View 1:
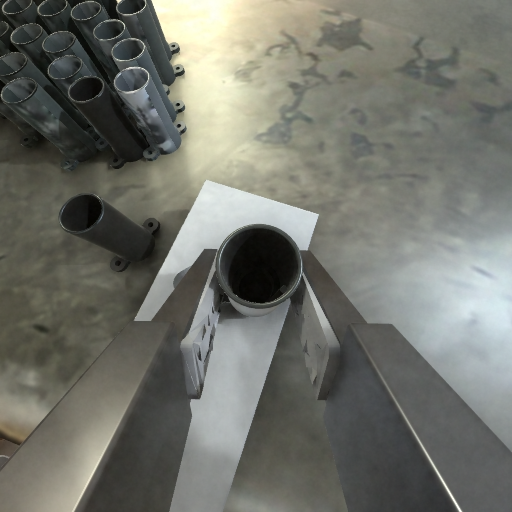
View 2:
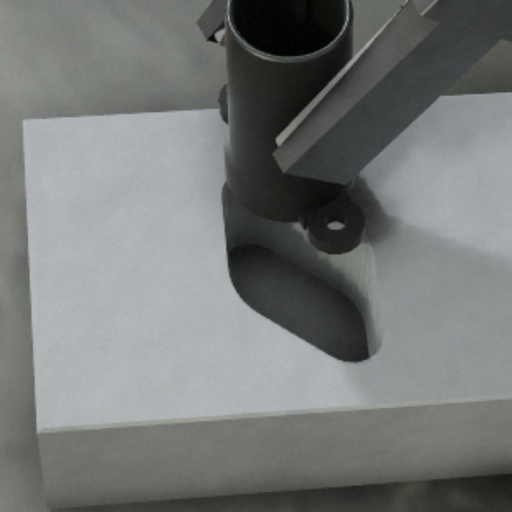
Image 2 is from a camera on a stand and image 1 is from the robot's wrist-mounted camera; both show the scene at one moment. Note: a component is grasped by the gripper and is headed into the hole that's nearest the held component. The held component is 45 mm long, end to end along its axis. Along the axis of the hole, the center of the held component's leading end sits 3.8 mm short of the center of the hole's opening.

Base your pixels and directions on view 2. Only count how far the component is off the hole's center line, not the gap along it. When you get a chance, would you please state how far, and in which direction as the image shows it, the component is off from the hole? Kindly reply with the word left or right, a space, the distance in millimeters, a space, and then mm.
left 3.0 mm
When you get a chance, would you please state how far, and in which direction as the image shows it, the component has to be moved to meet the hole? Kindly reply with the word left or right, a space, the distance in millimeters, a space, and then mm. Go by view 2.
right 3.0 mm
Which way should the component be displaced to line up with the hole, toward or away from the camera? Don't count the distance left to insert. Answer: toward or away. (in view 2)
toward
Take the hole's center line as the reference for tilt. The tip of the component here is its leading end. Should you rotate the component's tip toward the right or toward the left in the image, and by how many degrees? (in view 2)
Toward the left, 2.2°
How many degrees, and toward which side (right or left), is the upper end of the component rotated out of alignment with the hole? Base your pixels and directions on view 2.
2.2° to the left
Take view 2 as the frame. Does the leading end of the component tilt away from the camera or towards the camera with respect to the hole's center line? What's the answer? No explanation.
towards
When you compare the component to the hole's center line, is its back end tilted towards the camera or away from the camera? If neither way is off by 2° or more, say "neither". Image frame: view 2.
away
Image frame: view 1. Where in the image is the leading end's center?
(255, 289)
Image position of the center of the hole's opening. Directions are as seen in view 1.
(220, 278)
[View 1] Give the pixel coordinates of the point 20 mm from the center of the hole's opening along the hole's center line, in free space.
(209, 268)
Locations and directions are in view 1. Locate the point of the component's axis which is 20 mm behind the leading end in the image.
(256, 281)
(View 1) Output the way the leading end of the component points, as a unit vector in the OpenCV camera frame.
[-0.03, 0.29, 0.96]
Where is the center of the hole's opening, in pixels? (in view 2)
(301, 263)
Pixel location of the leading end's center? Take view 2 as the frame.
(290, 168)
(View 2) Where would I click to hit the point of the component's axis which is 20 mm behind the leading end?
(290, 101)
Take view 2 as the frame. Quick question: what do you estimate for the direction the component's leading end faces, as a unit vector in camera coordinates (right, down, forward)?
[-0.04, 0.55, 0.83]
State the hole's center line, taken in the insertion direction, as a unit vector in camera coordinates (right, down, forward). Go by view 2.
[-0.08, 0.50, 0.86]
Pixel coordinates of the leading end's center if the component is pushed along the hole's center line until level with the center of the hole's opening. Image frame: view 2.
(290, 179)
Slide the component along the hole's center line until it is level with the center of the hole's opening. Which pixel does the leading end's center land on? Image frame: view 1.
(255, 290)
